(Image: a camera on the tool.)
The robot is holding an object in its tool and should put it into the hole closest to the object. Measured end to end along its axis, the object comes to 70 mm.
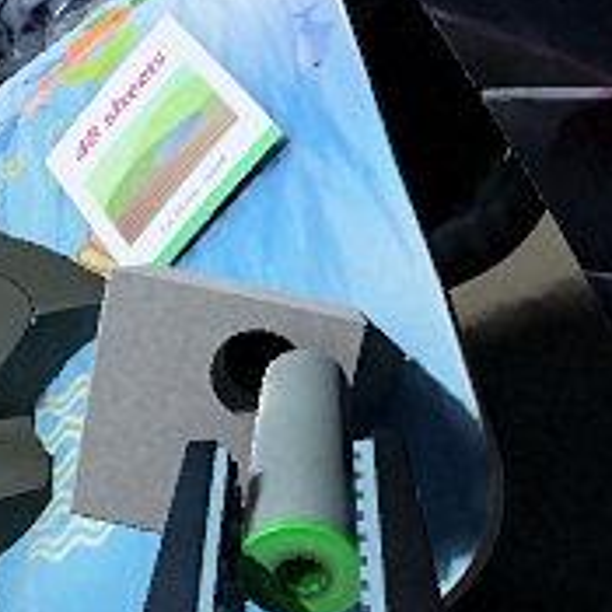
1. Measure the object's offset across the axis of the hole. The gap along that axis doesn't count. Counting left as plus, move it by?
10.9 mm
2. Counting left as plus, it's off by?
-10.9 mm
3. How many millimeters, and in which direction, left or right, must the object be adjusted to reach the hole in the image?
10.9 mm, left
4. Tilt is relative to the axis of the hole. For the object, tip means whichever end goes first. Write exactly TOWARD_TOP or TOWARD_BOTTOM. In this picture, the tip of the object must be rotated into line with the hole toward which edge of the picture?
TOWARD_BOTTOM
